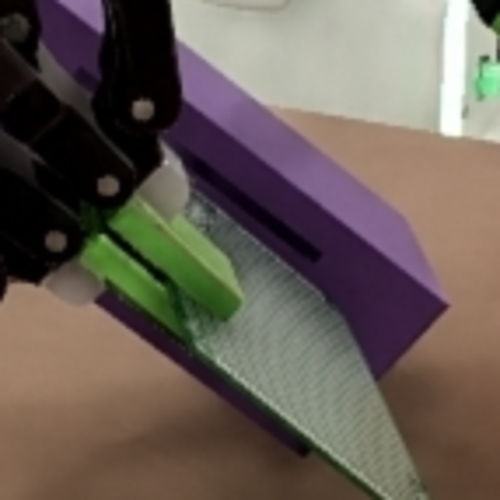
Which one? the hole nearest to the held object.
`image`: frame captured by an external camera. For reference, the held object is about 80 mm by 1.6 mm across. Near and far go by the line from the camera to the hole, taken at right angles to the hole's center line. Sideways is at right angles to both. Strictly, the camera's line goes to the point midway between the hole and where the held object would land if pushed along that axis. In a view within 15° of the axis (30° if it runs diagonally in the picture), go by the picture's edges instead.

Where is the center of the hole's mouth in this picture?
(198, 166)
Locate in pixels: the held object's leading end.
(224, 216)
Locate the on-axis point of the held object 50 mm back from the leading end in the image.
(263, 308)
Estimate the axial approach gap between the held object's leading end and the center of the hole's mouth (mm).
25.3 mm
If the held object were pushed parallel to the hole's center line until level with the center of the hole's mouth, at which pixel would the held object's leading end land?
(208, 175)
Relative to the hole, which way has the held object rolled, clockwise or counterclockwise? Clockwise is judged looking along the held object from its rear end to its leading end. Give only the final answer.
clockwise
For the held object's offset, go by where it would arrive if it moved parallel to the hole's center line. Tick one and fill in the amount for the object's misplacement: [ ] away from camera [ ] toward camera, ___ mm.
Away from camera, 3.3 mm
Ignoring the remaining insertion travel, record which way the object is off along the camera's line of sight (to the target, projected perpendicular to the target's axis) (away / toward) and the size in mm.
Away, 3.3 mm
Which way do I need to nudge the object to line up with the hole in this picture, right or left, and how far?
Left, 1.6 mm
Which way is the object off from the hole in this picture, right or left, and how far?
Right, 1.6 mm
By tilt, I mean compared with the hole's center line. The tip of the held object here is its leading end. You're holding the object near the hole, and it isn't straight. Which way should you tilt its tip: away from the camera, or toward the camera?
away
